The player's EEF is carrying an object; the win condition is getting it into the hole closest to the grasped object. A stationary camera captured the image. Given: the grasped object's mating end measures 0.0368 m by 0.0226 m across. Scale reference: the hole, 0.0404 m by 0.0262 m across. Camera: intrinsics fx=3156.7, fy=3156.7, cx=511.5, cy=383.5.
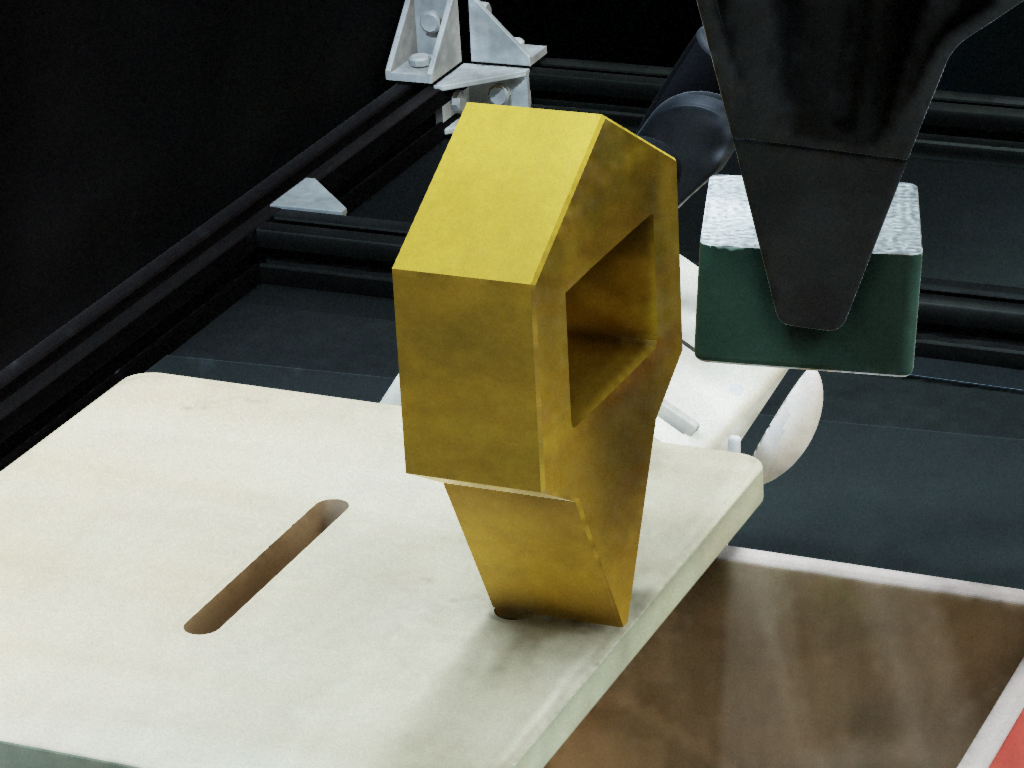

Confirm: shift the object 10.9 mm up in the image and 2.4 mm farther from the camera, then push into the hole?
Not yet. That move goes the wrong way. Swing the object's rear end 3.3° down in the image and 18.8° closer to the camera, pivoting on its leading end. Shift the object 10.9 mm down in the image and 2.4 mm farther from the camera. Then guide it straight in.
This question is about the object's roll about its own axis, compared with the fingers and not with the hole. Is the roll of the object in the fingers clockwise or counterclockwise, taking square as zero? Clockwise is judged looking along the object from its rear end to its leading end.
Counterclockwise
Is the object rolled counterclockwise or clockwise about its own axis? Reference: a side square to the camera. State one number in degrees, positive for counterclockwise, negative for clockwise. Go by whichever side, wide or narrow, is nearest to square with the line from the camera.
+20.4
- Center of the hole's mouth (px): (613, 319)
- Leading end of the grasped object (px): (700, 266)
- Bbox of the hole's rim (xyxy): [565, 211, 657, 432]
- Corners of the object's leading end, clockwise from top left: (707, 174), (701, 288), (693, 363), (699, 243)
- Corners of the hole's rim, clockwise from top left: (565, 290), (653, 211), (657, 346), (571, 432)
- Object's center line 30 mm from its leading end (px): (874, 276)
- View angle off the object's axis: 88.9°
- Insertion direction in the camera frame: [-0.91, -0.12, 0.39]
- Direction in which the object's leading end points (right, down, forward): [-1.00, -0.06, 0.08]
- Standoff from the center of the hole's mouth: 15.9 mm
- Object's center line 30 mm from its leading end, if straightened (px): (865, 285)
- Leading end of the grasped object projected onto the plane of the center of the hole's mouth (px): (615, 257)
